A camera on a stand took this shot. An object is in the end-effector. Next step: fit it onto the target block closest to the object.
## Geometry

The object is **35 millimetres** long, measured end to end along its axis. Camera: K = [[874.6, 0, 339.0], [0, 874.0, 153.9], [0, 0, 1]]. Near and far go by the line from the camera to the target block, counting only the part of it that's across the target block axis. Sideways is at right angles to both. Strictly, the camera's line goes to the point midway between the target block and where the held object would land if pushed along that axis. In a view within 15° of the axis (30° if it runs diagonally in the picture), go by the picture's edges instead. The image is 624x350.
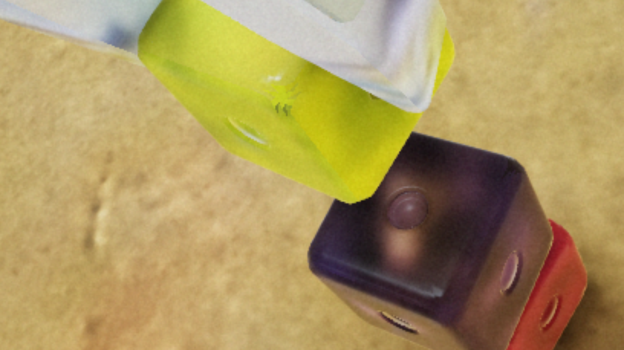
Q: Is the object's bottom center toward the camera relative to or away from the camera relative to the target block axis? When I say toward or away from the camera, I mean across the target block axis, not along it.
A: away

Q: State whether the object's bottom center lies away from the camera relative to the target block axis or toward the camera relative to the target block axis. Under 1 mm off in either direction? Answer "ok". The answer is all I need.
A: away

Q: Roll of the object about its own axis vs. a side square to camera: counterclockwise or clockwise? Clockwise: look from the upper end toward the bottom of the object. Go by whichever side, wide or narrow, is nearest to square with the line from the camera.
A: counterclockwise

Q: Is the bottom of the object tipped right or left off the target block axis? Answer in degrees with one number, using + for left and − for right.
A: 1

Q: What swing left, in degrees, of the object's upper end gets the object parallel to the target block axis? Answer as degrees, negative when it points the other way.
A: 1

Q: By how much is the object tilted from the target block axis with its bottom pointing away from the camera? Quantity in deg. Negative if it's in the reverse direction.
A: 0

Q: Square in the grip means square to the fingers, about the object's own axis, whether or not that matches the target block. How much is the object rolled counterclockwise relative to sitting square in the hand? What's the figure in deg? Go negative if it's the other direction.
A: -12

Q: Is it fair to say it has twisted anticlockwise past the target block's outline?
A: No
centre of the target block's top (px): (407, 209)
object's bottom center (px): (340, 105)
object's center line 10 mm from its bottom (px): (320, 75)
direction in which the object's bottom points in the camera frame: [0.37, 0.50, 0.78]
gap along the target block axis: 20.3 mm
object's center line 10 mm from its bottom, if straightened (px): (319, 75)
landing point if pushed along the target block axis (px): (378, 159)
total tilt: 1°
